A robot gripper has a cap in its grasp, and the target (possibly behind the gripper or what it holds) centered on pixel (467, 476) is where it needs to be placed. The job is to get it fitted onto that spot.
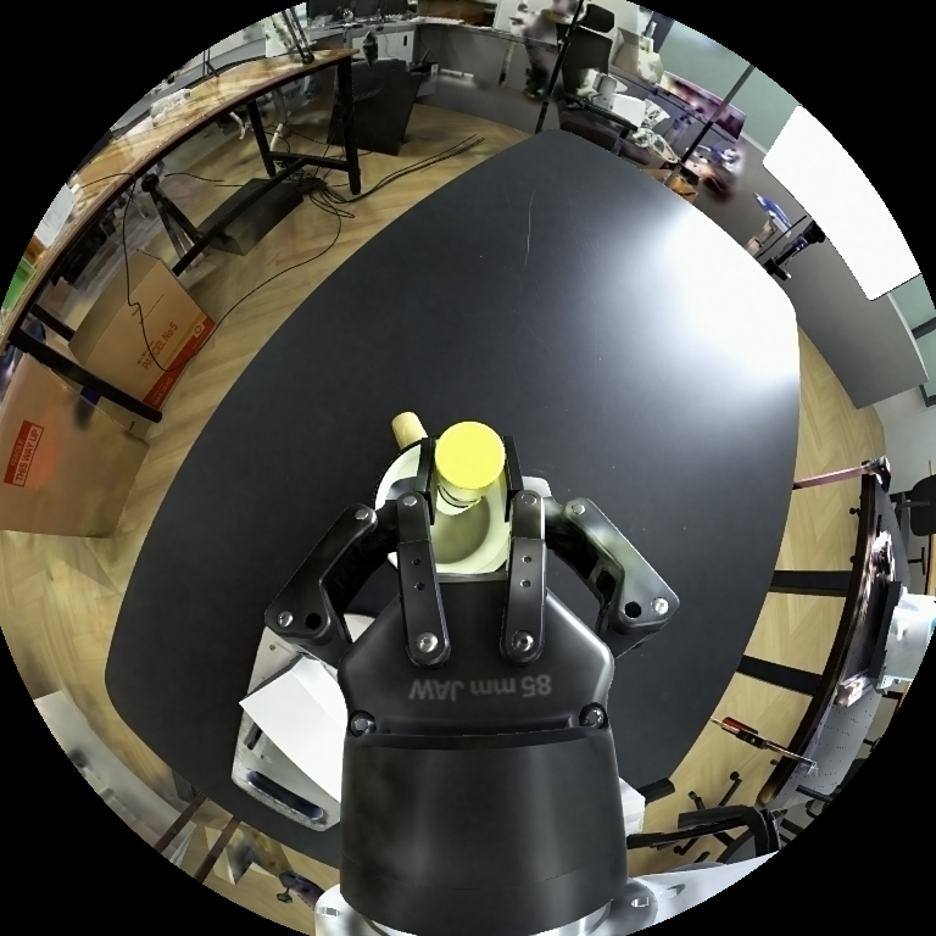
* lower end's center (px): (467, 470)
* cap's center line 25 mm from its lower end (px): (469, 457)
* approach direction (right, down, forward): [-0.13, 0.18, 0.97]
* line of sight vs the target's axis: 12°
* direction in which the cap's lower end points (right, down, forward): [-0.04, 0.23, 0.97]
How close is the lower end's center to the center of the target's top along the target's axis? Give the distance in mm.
Hard to tell when looking along the axis: about 0 to 7 mm. A look from the side would settle it.
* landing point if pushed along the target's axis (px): (466, 471)
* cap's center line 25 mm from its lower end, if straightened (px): (475, 459)
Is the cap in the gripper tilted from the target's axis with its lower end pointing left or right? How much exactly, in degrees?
right, 5°
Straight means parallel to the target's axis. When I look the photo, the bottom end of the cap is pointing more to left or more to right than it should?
right
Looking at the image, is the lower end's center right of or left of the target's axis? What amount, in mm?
left, 0.4 mm
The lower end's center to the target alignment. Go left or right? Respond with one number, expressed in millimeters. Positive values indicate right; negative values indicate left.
0.4
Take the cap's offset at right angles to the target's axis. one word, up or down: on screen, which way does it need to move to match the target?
down
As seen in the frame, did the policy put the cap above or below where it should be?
Above
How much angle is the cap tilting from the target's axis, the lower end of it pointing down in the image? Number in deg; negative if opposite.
3
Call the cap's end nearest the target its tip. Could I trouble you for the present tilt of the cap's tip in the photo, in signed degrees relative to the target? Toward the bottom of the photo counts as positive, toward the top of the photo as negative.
+3°
